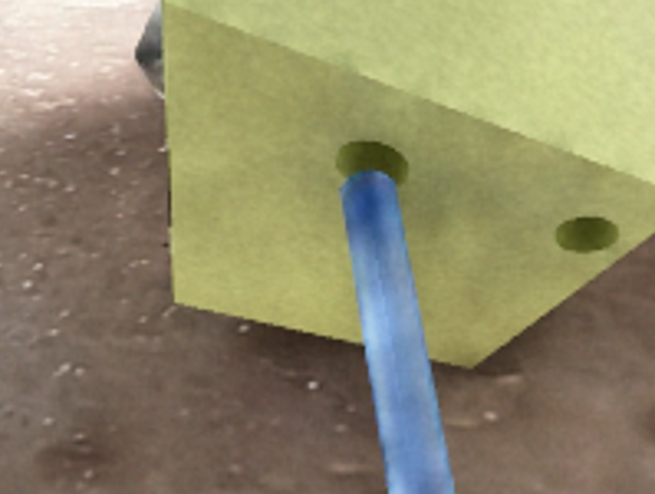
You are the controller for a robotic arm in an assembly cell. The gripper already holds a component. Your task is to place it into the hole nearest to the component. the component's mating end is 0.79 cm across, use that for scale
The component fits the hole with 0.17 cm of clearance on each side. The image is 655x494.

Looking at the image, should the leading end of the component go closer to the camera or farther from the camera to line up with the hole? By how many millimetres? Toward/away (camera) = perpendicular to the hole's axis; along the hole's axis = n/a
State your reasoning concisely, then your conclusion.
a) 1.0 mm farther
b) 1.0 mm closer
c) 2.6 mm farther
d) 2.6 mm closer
Leading end at (366, 179), hole at (372, 166)
Gap along the axis ≈ 4.7 mm
Pushed straight in, it lands at (371, 154)
Its miss has a component of 11.2 px closer to the camera
Scale that way ≈ 4.32 px/mm
Offset = 11.2 / 4.32 = 2.6 mm
Final answer: c
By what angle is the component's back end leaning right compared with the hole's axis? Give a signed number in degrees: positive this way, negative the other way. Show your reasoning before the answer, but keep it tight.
Leading end at (366, 179)
30 mm back along its center line: (402, 389)
If it were straight, that would be at (325, 380)
The difference has a component of 80.5 px right
At about 8.2 px/mm, that's 80.5 / 8.2 = 9.8 mm
Its back end leans asin(9.8 / 30) = 19° that way, so its leading end points left
Final answer: 19
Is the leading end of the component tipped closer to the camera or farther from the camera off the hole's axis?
Closer
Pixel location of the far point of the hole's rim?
(367, 188)
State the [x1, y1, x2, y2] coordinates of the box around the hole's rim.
[335, 140, 409, 189]
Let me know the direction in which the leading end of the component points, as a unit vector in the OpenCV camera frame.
[-0.20, -0.94, 0.26]
